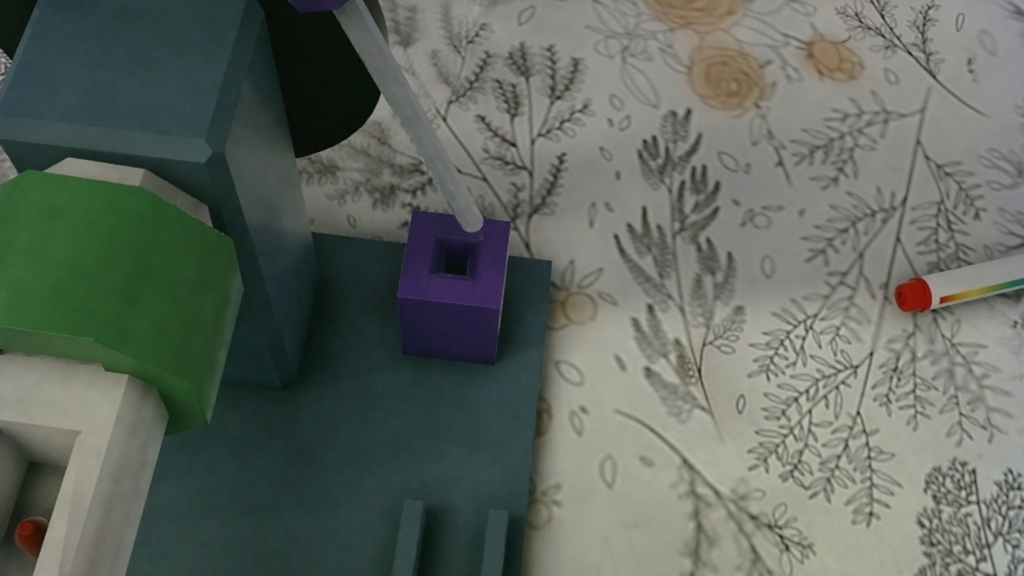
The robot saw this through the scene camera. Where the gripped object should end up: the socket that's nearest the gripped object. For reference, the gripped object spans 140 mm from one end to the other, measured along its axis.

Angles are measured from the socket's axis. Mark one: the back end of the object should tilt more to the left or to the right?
right
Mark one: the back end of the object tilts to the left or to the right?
left
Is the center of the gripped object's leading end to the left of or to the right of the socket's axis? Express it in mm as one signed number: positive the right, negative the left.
4
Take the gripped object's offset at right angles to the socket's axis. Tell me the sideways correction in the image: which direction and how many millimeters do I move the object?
Left, 4 mm
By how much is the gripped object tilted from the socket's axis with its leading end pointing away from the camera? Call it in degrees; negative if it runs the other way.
2
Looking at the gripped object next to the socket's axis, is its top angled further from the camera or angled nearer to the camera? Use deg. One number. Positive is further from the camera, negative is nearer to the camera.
-2
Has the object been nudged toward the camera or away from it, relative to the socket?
Toward it
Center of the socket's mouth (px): (455, 257)
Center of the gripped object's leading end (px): (474, 226)
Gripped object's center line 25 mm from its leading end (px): (441, 169)
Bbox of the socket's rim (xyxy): [430, 236, 480, 279]
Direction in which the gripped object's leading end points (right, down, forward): [0.25, 0.43, 0.87]
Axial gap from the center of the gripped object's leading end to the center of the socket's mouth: 25 mm
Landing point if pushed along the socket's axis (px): (472, 278)
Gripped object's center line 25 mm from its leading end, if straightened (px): (477, 164)
